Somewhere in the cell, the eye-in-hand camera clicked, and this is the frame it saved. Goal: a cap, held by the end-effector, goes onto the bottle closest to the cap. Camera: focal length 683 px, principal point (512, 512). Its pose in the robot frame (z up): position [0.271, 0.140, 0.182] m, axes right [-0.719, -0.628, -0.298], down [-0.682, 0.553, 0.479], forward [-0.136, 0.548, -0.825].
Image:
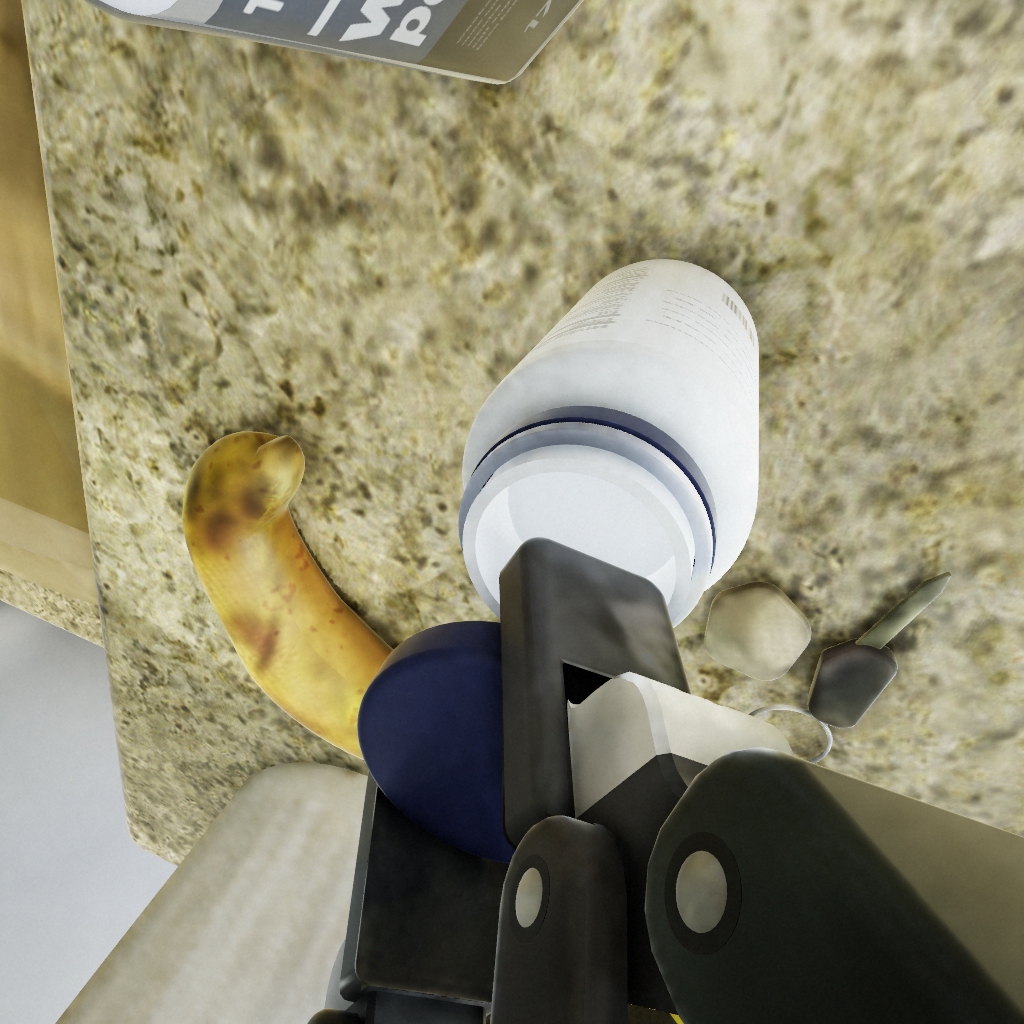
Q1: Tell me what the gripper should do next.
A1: Tilt the cap's rear end 2° left, pivoting on its leading end. Shift the cap 19 mm to the near side. Then push it straight on.
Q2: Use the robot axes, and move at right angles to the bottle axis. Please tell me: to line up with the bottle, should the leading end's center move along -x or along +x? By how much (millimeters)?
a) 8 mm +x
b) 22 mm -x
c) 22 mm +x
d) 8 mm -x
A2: a
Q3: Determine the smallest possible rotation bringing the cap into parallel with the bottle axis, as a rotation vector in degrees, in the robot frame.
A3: [-3, 1, 0]
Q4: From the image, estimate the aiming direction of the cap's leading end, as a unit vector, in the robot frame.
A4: [0.02, 0.05, -1.00]
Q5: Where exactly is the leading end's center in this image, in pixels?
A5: (504, 733)
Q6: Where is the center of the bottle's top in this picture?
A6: (571, 564)
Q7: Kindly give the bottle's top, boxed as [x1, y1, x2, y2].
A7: [462, 458, 691, 656]
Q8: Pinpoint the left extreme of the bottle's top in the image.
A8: (464, 519)
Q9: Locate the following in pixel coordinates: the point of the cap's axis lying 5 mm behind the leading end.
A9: (495, 761)
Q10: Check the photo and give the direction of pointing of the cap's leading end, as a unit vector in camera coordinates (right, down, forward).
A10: [0.25, -0.47, 0.85]
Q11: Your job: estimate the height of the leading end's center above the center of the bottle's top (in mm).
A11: 16 mm
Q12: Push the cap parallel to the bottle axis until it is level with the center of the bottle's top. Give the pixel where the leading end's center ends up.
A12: (536, 655)
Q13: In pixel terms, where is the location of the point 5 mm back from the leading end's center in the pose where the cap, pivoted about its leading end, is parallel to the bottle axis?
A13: (493, 761)
